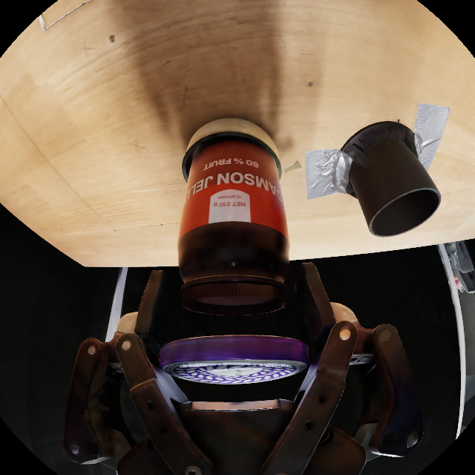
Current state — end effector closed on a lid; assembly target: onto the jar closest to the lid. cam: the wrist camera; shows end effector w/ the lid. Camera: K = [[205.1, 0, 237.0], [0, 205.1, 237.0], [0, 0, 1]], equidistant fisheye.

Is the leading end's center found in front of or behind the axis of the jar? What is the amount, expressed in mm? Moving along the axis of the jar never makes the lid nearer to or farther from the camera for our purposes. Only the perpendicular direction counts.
Unclear from this view: probably between 22.0 mm in front and 8.0 mm in front. I'd look again from closer, or from another side.
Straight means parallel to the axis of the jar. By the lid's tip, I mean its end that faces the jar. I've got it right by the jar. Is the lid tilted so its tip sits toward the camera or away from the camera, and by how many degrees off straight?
Tip away from the camera, 18°
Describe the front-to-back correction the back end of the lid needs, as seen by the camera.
Leaning away from the camera
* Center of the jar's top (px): (234, 308)
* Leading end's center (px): (234, 359)
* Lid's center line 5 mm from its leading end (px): (234, 369)
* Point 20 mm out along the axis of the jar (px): (234, 343)
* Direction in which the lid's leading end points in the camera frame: [-0.03, -0.67, 0.74]
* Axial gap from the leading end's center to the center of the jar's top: 28.0 mm
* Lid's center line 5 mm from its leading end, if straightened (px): (234, 369)
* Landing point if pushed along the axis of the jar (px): (234, 301)
